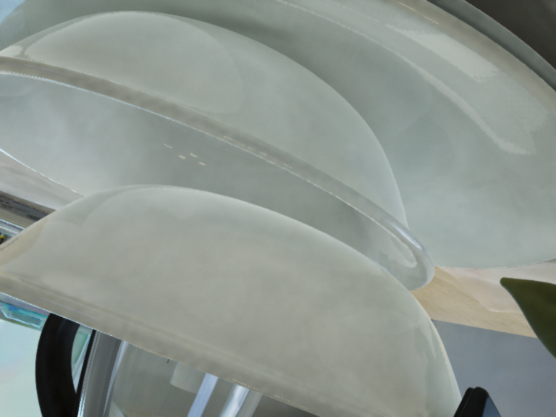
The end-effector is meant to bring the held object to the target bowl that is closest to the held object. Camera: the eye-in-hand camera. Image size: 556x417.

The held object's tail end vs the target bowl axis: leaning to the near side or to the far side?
near side
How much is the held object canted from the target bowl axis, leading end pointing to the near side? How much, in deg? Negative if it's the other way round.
-4
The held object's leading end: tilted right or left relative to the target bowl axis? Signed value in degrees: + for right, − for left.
1
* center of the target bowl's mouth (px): [190, 209]
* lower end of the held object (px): [265, 250]
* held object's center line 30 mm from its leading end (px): [226, 353]
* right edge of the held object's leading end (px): [392, 301]
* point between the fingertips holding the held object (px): [454, 396]
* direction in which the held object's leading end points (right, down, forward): [0.34, -0.88, 0.32]
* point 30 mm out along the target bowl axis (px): [149, 309]
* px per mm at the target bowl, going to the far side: 0.7
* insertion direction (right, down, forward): [0.33, -0.91, 0.25]
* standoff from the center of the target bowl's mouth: 3.9 mm
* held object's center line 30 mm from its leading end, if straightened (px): [227, 354]
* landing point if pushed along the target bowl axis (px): [270, 237]
